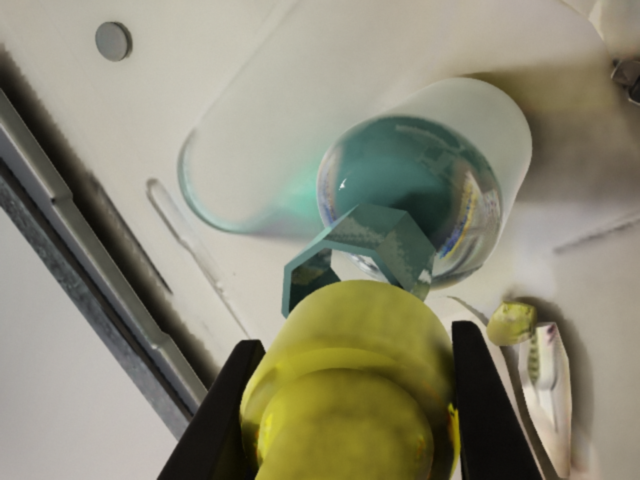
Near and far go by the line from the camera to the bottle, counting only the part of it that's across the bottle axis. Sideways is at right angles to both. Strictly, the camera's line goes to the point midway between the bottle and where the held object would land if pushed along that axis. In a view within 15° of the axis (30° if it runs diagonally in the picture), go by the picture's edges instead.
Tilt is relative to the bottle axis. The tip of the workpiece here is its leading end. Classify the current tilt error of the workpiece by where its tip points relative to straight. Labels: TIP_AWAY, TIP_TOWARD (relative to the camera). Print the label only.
TIP_AWAY

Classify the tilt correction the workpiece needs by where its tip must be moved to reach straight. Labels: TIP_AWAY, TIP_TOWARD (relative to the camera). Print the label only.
TIP_TOWARD

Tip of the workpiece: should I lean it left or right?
Right.

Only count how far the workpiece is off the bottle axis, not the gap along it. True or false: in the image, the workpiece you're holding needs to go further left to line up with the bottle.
True

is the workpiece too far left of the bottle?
no

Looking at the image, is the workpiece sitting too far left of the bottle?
No

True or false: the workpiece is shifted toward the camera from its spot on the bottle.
False

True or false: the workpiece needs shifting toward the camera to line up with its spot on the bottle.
True

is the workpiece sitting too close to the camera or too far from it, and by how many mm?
too far from the camera, 1.3 mm
